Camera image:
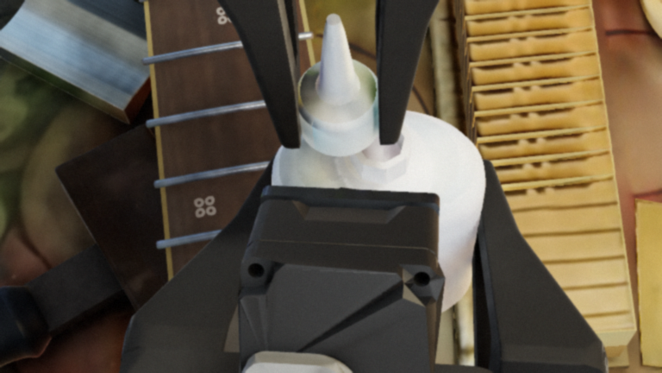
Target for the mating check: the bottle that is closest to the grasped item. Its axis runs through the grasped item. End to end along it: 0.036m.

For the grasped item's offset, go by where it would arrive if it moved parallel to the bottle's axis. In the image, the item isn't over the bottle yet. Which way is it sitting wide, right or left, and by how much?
Left, 8 mm

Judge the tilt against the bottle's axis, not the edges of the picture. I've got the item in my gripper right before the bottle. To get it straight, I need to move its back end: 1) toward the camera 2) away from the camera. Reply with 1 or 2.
1

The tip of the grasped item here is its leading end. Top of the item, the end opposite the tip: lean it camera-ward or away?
Camera-ward

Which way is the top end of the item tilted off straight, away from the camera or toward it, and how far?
Away from the camera, 4 degrees

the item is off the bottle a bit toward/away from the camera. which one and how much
away, 3 mm

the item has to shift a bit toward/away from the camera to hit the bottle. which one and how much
toward, 3 mm

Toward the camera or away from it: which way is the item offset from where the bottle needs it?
Away
